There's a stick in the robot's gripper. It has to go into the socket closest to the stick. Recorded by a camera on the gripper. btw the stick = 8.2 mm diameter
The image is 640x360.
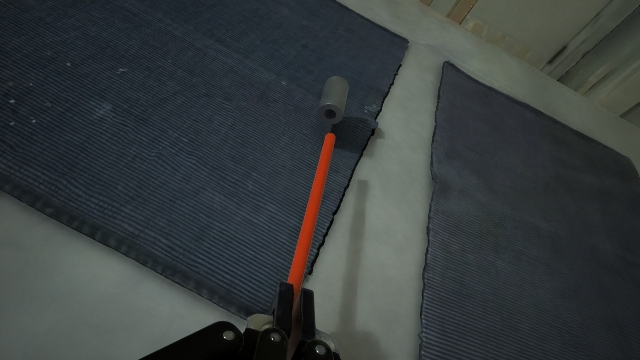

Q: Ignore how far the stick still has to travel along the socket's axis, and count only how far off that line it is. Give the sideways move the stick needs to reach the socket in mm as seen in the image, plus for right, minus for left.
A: -4.5 mm

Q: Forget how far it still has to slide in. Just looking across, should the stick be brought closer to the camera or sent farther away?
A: farther away

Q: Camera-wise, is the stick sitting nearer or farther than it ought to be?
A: nearer
